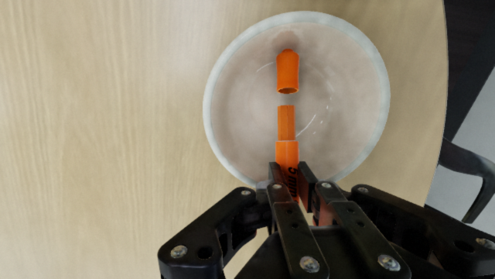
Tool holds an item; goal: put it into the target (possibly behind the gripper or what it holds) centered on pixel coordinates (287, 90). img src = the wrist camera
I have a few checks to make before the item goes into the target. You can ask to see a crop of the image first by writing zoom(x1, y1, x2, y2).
zoom(240, 70, 340, 170)
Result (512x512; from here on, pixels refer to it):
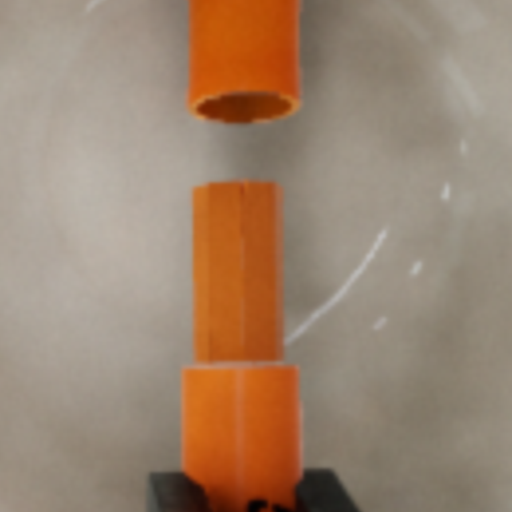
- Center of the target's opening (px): [243, 108]
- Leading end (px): [237, 187]
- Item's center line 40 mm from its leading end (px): [241, 453]
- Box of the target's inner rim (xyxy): [195, 93, 292, 121]
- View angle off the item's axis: 82.0°
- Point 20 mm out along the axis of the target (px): [243, 235]
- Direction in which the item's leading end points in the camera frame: [-0.02, -1.00, -0.01]
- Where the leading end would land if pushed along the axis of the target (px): [237, 98]
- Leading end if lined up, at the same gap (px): [243, 194]
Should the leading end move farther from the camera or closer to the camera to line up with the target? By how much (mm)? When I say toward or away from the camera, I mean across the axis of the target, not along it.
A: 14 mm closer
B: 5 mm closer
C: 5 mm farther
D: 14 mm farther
C
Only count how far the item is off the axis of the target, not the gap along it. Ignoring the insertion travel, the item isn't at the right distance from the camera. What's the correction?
Move it farther from the camera.
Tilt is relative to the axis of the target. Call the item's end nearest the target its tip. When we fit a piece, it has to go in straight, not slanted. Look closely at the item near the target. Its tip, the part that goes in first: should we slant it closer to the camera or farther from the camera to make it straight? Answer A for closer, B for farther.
B
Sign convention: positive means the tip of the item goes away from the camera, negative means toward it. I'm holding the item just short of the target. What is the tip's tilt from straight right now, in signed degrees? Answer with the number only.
-5.0
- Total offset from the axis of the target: 5 mm
